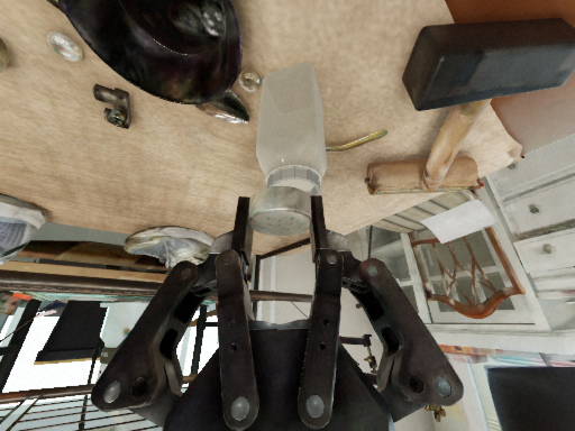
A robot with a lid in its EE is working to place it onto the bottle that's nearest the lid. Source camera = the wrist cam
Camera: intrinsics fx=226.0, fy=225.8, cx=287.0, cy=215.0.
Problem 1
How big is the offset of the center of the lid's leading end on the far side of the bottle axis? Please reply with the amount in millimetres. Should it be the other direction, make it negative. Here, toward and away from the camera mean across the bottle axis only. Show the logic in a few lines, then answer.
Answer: Leading end at (280, 203), bottle at (293, 192)
Gap along the axis ≈ 7.9 mm
Pushed straight on, it lands at (280, 192)
Its miss has a component of 0.2 px towards the camera
Scale that way ≈ 0.78 px/mm
Offset = 0.2 / 0.78 = 0.3 mm
Answer: -0.3
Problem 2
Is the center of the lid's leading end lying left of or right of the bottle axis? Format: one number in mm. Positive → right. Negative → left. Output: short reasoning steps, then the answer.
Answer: Leading end at (280, 203), bottle at (293, 192)
Gap along the axis ≈ 7.9 mm
Pushed straight on, it lands at (280, 192)
Its miss has a component of 12.8 px left
Scale that way ≈ 1.5 px/mm
Offset = 12.8 / 1.5 = 8.5 mm
Answer: -8.5
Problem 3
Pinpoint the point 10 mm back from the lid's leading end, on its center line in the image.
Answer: (280, 216)
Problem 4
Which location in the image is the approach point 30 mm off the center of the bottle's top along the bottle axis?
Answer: (294, 235)
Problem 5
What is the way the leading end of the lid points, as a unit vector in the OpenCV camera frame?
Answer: [-0.02, -0.88, 0.47]
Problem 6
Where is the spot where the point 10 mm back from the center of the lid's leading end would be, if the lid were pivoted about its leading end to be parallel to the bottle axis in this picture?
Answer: (280, 216)
